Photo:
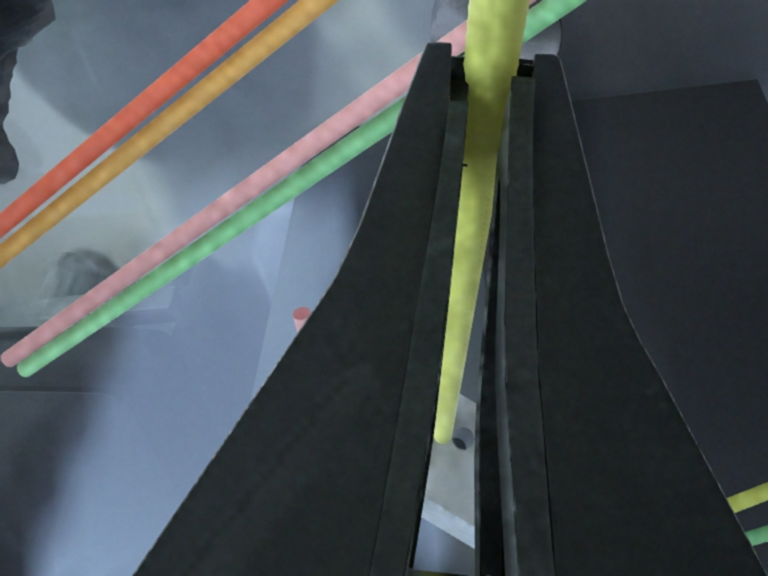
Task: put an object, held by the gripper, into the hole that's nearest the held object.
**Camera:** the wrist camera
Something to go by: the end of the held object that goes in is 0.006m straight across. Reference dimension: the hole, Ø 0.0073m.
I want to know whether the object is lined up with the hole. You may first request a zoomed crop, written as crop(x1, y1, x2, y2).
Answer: crop(410, 400, 510, 500)
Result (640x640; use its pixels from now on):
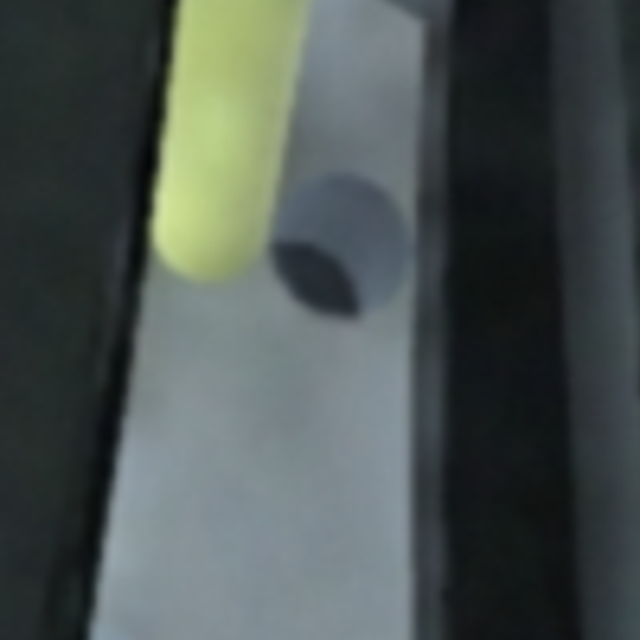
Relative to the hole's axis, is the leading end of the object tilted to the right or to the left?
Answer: Right
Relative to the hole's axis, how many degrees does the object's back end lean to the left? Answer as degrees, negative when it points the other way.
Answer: 7
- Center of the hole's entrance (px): (341, 245)
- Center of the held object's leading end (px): (209, 221)
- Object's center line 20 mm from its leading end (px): (220, 138)
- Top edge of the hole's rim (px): (339, 173)
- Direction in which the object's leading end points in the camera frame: [0.03, 0.34, 0.94]
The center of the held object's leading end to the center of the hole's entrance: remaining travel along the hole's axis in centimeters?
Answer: Unclear when looking along the axis: probably 0.00 to 1.50 cm. A look from the side would help.
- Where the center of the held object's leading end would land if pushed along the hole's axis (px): (204, 229)
